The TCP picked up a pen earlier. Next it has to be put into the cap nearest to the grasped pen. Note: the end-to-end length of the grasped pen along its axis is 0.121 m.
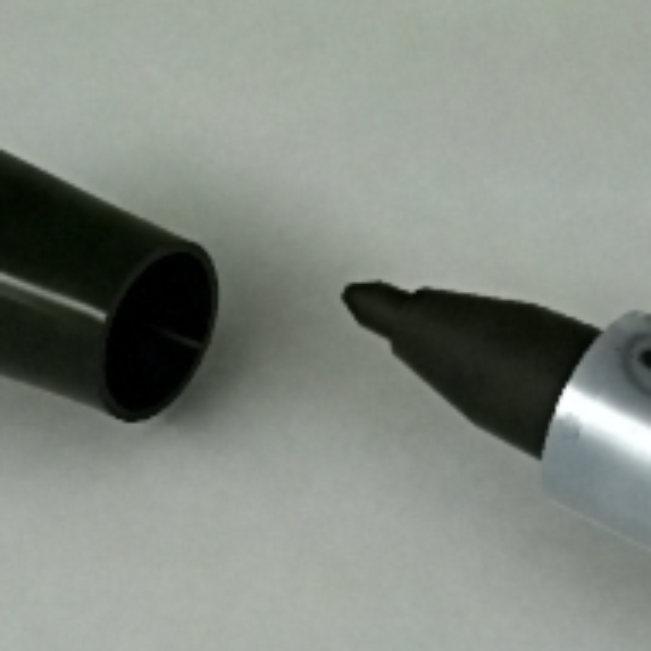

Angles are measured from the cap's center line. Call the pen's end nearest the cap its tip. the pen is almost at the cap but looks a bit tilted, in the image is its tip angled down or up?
its tip is angled up.
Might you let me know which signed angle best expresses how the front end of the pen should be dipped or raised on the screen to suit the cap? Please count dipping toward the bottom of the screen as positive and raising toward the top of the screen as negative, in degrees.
+3°
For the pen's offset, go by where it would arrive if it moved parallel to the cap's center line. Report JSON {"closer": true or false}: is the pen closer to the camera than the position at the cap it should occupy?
{"closer": false}
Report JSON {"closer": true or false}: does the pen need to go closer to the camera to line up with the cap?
{"closer": true}
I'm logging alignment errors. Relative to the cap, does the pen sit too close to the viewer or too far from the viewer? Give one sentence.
It sits too far from the viewer.
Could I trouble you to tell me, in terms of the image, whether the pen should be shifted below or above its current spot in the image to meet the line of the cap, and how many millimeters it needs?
Below, 8.7 mm
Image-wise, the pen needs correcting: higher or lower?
Lower
